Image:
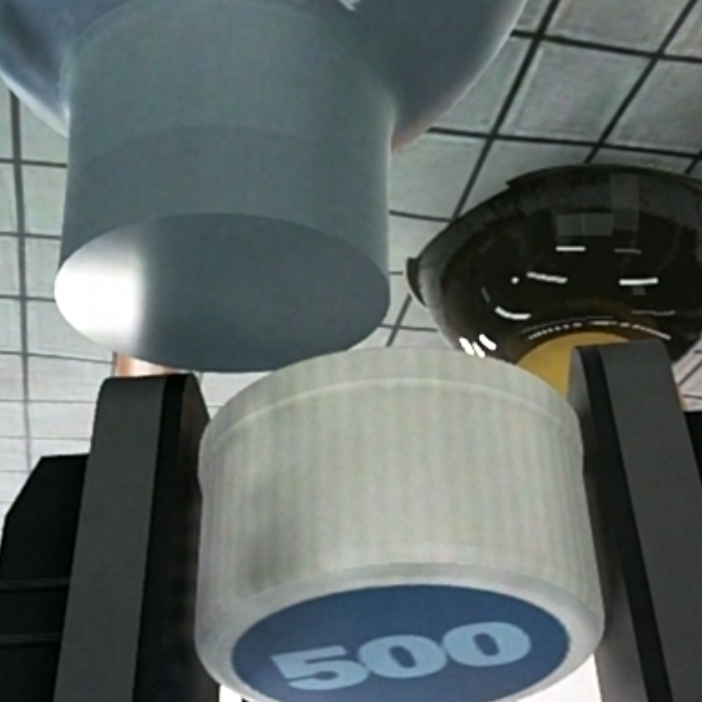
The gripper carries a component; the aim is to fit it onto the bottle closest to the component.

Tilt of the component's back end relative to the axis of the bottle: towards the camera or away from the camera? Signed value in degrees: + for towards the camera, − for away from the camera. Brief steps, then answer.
If it were straight, the component would be seen about 68° from end-on
It's seen about 60° from end-on
Its back end leans 68 - 60 = 8° towards the camera, so its leading end points away from the camera
So: 8

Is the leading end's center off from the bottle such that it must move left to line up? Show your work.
Leading end at [391, 454], bottle at [225, 302]
Gap along the axis ≈ 7.5 mm
Pushed straight on, it lands at [388, 372]
Its miss has a component of 162.8 px right
Scale that way ≈ 12.44 px/mm
Offset = 162.8 / 12.44 = 13.1 mm
So: yes

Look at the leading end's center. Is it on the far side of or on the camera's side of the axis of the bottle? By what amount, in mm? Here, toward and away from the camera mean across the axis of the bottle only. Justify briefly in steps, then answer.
Leading end at [391, 454], bottle at [225, 302]
Gap along the axis ≈ 7.5 mm
Pushed straight on, it lands at [388, 372]
Its miss has a component of 70.4 px away from the camera
Scale that way ≈ 5.66 px/mm
Offset = 70.4 / 5.66 = 12.4 mm
So: far side, 12.4 mm

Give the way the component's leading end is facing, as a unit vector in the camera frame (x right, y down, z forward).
[-0.05, -0.77, 0.64]

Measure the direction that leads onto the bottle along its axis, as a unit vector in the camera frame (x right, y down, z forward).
[-0.04, -0.86, 0.51]

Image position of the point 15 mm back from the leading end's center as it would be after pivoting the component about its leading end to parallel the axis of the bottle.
[398, 640]

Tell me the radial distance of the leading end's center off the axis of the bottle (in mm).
18.1 mm

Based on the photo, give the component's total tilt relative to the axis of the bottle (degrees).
9°
